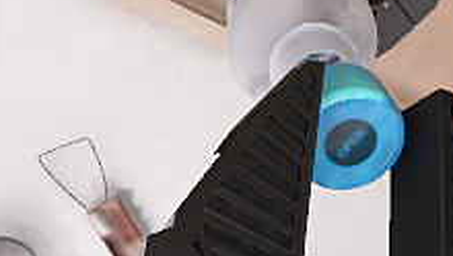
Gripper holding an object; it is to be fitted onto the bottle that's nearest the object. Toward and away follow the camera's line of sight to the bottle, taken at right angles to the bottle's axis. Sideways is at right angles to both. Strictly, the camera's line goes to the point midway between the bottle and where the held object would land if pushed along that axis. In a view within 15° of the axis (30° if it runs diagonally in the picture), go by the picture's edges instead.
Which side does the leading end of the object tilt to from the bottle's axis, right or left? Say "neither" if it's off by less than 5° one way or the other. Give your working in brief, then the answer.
Leading end at (336, 112)
10 mm back along its center line: (344, 129)
If it were straight, that would be at (343, 127)
The difference has a component of 0.0 px right
At about 3.75 px/mm, that's 0.0 / 3.75 = 0.0 mm
Its back end leans asin(0.0 / 10) = 0° that way
=> neither
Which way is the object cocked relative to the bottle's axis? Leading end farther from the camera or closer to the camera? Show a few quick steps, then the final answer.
If it were straight, the object would be seen about 27° from end-on
It's seen about 30° from end-on
Its back end leans 30 - 27 = 3° farther from the camera, so its leading end points closer to the camera
=> closer
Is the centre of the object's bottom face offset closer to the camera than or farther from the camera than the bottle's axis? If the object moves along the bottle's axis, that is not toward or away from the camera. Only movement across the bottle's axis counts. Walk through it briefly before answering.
Leading end at (336, 112), bottle at (322, 82)
Gap along the axis ≈ 30.2 mm
Pushed straight on, it lands at (319, 76)
Its miss has a component of 7.1 px closer to the camera
Scale that way ≈ 2.74 px/mm
Offset = 7.1 / 2.74 = 2.6 mm
=> closer
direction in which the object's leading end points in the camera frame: [-0.25, -0.38, 0.89]
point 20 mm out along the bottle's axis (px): (333, 106)
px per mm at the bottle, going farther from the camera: 2.7
